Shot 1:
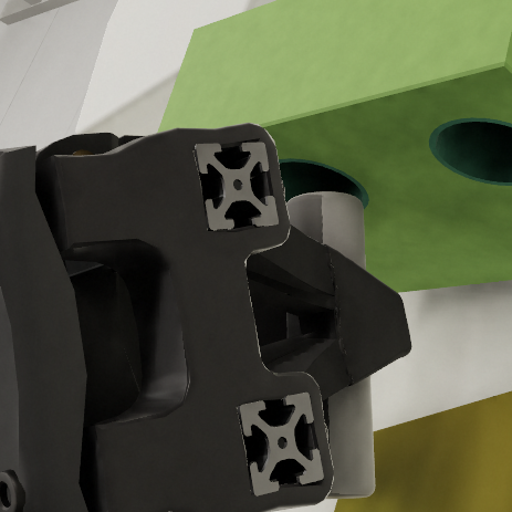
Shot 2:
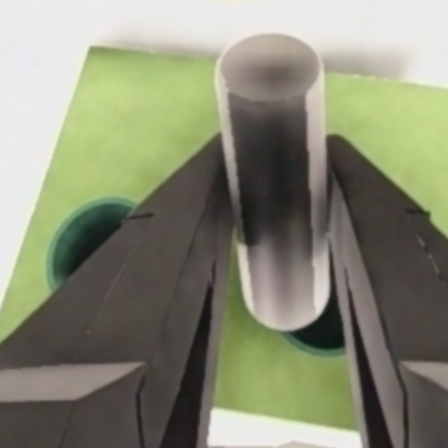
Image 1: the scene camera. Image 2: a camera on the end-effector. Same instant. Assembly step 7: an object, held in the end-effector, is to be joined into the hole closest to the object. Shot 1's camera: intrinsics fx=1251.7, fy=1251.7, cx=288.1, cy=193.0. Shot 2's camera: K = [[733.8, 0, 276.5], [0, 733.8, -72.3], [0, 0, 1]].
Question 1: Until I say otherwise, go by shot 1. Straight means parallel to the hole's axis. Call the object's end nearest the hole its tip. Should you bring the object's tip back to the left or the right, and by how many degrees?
The right, 17°
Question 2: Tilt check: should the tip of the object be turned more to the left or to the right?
right
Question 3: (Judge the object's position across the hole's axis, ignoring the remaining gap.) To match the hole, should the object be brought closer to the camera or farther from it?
Farther
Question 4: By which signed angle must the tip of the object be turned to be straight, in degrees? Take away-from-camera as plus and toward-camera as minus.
+9°
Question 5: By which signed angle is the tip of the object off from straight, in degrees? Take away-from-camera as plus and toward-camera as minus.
-9°
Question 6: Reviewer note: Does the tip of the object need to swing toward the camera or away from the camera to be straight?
The tip needs to swing 9° away from the camera.
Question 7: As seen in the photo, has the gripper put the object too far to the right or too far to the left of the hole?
It has put it too far to the right.
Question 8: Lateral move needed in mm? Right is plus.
-3 mm
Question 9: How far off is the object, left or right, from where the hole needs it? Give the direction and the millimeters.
3 mm right
